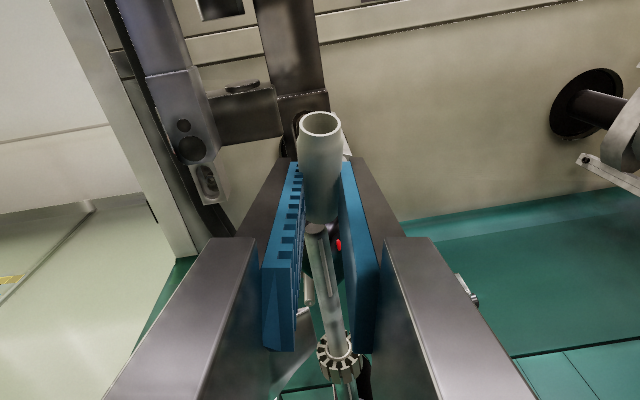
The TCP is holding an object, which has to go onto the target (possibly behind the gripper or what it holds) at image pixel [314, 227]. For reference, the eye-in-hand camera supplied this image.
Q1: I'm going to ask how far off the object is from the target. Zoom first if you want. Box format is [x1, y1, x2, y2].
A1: [250, 100, 400, 250]
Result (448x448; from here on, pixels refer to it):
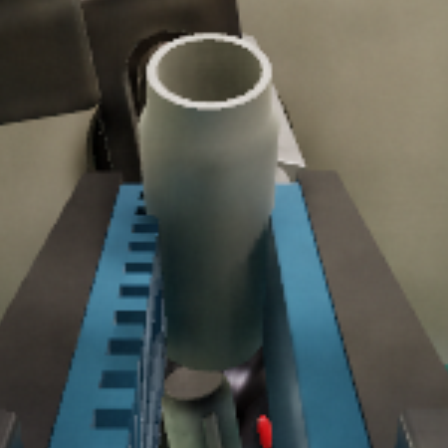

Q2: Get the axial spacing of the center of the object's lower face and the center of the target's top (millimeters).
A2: 5.6 mm

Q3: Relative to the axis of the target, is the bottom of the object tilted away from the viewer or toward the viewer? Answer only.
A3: away

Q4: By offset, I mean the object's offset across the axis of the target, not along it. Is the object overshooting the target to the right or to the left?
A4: right

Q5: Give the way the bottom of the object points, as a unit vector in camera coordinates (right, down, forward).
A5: [0.00, 0.65, 0.76]

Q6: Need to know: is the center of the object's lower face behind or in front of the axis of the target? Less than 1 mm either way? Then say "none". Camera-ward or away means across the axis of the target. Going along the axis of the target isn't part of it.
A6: none

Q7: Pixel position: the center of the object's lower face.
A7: [209, 329]

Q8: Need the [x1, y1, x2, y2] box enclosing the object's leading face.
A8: [153, 288, 265, 374]

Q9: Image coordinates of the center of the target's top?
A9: [192, 380]

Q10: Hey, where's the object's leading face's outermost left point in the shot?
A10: [153, 336]

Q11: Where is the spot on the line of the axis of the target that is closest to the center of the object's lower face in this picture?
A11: [183, 334]

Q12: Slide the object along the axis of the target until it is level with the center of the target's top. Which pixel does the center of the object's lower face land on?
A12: [218, 375]

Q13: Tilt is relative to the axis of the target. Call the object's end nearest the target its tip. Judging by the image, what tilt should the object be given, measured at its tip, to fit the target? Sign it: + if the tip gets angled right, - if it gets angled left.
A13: 6.0°

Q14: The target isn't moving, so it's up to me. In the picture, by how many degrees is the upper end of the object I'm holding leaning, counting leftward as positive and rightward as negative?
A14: -6.0°

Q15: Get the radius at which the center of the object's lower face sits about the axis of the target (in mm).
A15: 2.6 mm
